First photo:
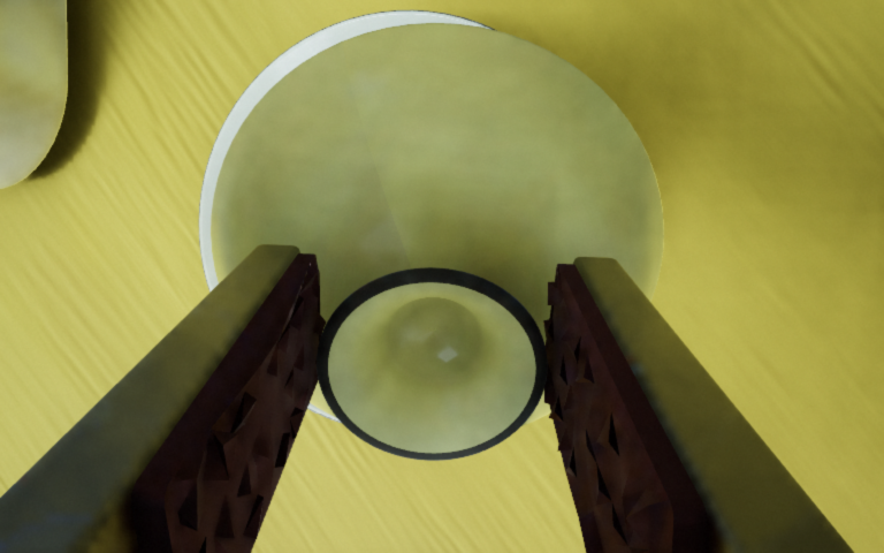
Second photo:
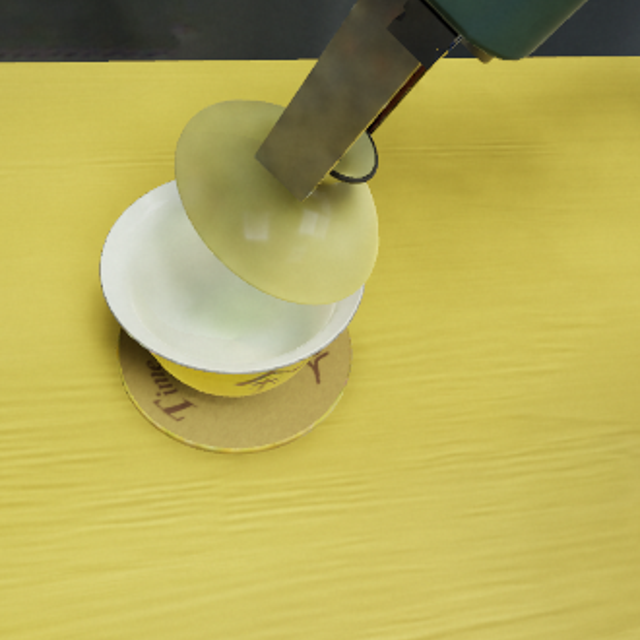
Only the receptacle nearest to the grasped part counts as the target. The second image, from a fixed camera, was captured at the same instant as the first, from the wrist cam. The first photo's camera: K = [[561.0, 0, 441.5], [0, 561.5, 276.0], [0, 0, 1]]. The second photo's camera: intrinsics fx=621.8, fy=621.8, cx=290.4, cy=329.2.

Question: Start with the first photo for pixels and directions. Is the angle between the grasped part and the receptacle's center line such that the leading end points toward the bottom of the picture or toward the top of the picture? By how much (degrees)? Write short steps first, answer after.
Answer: Leading end at (436, 264)
30 mm back along its center line: (432, 369)
If it were straight, that would be at (399, 258)
The difference has a component of 112.7 px toward the bottom of the picture
At about 8.41 px/mm, that's 112.7 / 8.41 = 13.4 mm
Its rear end leans asin(13.4 / 30) = 27° that way, so its leading end points toward the top of the picture
So: Up, 27°
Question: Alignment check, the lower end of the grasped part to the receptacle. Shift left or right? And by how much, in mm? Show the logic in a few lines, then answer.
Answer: Leading end at (436, 264), receptacle at (394, 221)
Gap along the axis ≈ 23.2 mm
Pushed straight in, it lands at (452, 267)
Its miss has a component of 58.0 px right
Scale that way ≈ 4.65 px/mm
Offset = 58.0 / 4.65 = 12.5 mm
So: Left, 12.5 mm
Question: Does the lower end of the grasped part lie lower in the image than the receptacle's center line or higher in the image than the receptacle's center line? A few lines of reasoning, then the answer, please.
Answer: Leading end at (436, 264), receptacle at (394, 221)
Gap along the axis ≈ 23.2 mm
Pushed straight in, it lands at (452, 267)
Its miss has a component of 46.2 px toward the bottom of the picture
Scale that way ≈ 4.72 px/mm
Offset = 46.2 / 4.72 = 9.8 mm
So: Lower
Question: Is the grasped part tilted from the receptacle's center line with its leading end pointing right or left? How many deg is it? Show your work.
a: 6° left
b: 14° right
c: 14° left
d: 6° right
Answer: Leading end at (436, 264)
30 mm back along its center line: (432, 369)
If it were straight, that would be at (399, 258)
The difference has a component of 27.7 px right
At about 8.27 px/mm, that's 27.7 / 8.27 = 3.3 mm
Its rear end leans asin(3.3 / 30) = 6° that way, so its leading end points left
So: a
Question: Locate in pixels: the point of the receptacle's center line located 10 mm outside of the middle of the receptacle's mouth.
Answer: (383, 216)
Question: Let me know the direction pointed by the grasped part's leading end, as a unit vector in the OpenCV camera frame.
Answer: [0.01, -0.45, 0.90]
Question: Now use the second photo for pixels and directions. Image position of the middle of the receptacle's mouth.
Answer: (235, 260)
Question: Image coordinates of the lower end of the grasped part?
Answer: (283, 200)
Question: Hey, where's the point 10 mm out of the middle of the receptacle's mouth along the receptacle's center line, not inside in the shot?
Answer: (236, 240)
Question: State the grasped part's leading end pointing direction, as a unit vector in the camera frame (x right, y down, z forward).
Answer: [-0.52, 0.39, 0.76]
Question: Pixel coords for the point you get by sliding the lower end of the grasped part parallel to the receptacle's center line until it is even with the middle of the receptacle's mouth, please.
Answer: (278, 249)
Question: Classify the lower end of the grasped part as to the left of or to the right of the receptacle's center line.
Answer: Right
